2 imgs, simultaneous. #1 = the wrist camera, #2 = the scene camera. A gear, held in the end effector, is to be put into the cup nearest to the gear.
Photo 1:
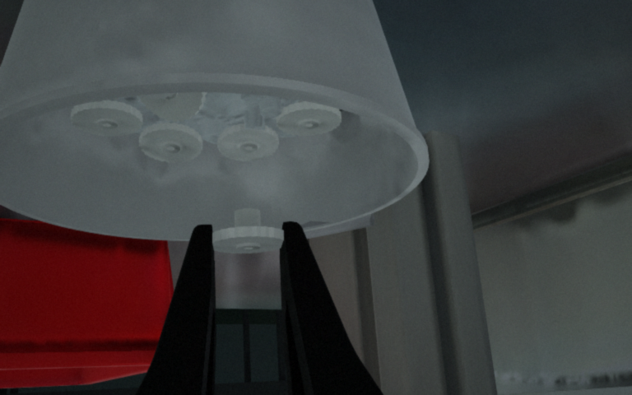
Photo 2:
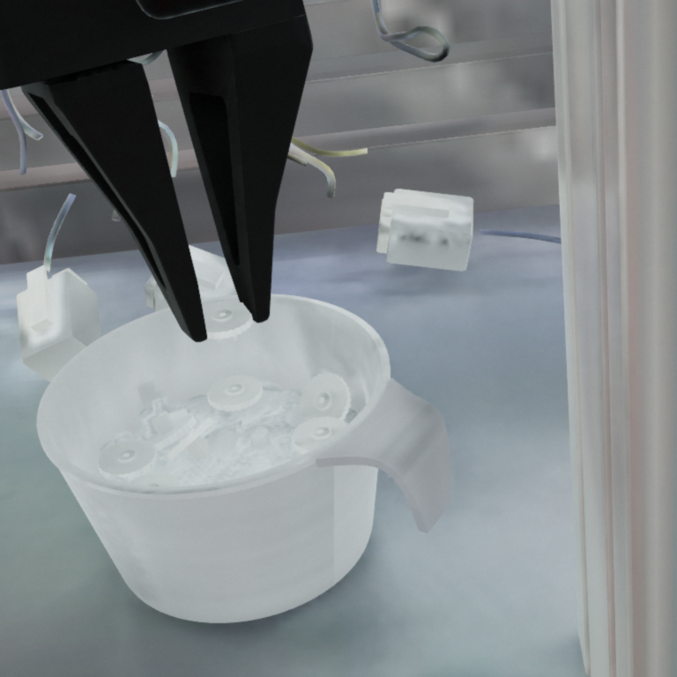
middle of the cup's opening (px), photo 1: (210, 188)
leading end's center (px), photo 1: (247, 211)
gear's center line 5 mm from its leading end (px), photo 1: (248, 235)
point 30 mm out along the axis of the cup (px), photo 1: (212, 329)
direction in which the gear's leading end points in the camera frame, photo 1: [-0.06, -0.96, 0.28]
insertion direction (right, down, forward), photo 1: [-0.06, -0.95, 0.30]
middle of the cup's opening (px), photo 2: (213, 381)
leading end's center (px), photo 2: (227, 338)
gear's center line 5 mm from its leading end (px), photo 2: (224, 322)
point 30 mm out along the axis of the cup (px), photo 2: (191, 281)
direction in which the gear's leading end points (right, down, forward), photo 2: [0.12, 0.84, 0.53]
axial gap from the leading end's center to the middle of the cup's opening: 7 mm
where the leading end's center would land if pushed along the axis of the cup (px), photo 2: (232, 362)
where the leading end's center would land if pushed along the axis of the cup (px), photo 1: (246, 178)
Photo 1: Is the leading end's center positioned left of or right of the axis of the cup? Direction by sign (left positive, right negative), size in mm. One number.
-7
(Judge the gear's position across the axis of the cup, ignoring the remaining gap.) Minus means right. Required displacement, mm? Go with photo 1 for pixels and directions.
7 mm
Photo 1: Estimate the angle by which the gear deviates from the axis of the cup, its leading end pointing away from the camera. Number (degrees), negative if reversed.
-1.2
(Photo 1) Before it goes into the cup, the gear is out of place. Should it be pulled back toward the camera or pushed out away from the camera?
Pushed out
